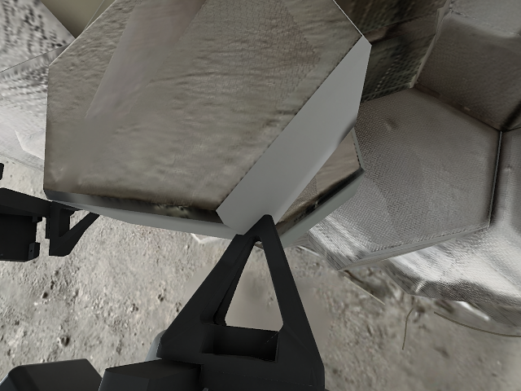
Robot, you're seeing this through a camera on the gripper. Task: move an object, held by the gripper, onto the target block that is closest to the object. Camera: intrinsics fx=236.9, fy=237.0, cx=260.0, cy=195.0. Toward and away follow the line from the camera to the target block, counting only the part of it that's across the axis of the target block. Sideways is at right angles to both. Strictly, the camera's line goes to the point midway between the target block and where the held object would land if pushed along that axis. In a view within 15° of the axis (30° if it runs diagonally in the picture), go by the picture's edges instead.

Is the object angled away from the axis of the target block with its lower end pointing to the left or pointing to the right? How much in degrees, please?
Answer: Right, 1°
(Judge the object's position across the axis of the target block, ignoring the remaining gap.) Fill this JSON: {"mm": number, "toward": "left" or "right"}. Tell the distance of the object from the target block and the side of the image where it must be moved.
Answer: {"mm": 22.0, "toward": "right"}
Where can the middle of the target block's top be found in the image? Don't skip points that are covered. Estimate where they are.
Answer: x=251, y=135
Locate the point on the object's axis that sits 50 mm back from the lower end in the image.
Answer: x=190, y=82
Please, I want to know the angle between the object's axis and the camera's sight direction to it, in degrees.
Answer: 43°
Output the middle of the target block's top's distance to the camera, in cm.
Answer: 24.9 cm
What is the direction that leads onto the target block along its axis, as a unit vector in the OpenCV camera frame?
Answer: [0.22, 0.33, 0.92]
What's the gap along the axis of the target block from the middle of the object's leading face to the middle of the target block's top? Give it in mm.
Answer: 33.2 mm
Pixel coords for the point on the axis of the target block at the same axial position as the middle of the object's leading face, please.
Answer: x=242, y=114
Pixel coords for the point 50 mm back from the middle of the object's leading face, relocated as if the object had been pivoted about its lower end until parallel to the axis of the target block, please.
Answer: x=192, y=81
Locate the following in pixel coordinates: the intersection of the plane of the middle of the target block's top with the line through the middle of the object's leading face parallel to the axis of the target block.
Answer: x=231, y=144
